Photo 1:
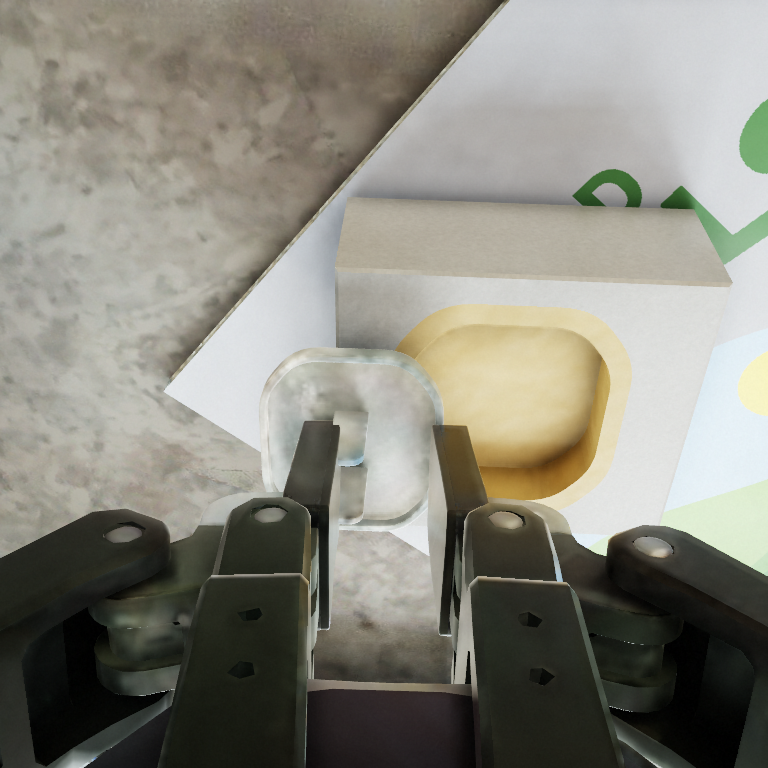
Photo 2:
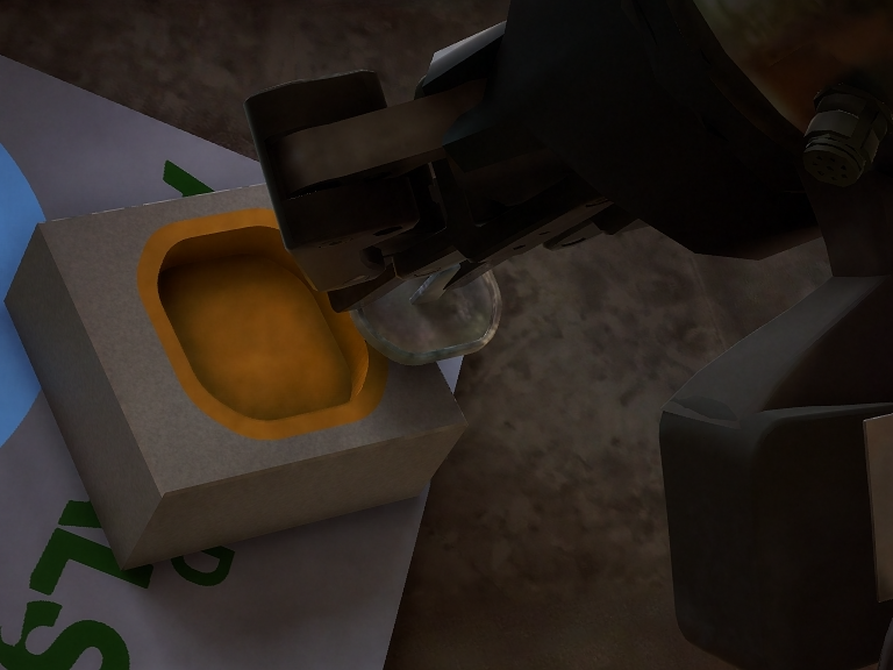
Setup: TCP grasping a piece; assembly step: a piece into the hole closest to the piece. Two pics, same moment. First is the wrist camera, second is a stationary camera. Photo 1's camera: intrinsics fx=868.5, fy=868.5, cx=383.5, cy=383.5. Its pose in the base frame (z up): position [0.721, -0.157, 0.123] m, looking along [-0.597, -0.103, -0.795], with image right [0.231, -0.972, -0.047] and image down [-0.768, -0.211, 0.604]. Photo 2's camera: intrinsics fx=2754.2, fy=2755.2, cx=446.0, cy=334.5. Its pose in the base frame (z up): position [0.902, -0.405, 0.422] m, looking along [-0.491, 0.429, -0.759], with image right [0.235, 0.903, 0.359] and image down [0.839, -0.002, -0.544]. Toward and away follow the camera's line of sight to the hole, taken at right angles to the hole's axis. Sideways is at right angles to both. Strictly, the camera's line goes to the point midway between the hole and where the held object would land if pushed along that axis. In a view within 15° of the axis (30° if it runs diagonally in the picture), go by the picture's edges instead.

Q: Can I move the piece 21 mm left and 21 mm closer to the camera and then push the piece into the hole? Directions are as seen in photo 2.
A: No. Tilt the piece's rear end 5.2° left and 5.1° farther from the camera, pivoting on its leading end. Then make that move, and slide it straight in.
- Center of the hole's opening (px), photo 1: (503, 418)
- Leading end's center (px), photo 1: (351, 438)
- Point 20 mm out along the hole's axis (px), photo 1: (510, 488)
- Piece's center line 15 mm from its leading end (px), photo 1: (346, 486)
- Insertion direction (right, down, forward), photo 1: [0.05, -0.60, 0.80]
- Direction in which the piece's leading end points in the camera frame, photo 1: [0.03, -0.50, 0.87]
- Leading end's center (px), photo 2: (409, 275)
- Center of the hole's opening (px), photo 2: (263, 320)
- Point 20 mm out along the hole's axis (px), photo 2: (295, 265)
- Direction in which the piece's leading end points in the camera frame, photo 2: [-0.40, 0.43, 0.81]
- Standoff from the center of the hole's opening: 11 mm
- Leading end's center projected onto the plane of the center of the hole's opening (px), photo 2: (391, 304)
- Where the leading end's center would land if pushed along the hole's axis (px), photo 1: (356, 403)
